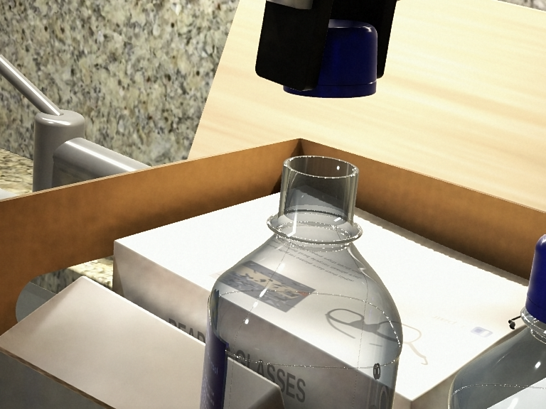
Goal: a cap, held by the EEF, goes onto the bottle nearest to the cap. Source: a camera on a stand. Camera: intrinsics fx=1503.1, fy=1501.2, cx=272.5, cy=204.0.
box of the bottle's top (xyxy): [283, 155, 359, 178]
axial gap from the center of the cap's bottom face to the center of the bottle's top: 24.9 mm
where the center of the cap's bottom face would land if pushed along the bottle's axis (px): (321, 163)
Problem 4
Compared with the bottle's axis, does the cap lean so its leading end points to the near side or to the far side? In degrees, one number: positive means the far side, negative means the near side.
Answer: -5
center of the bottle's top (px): (321, 166)
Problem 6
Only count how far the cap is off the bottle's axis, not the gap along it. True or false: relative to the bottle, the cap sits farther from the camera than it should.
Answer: True
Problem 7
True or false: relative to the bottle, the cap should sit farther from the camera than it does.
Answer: False
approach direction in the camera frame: [-0.10, 0.94, 0.31]
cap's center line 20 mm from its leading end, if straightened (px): (336, 31)
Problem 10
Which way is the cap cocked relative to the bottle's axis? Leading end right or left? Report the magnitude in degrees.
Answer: right, 5°
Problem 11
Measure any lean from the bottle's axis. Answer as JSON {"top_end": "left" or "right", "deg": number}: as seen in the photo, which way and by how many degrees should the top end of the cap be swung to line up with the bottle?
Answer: {"top_end": "right", "deg": 5}
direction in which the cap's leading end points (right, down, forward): [-0.02, 0.97, 0.23]
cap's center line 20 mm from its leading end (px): (331, 30)
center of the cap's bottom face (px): (329, 91)
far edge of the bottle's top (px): (322, 156)
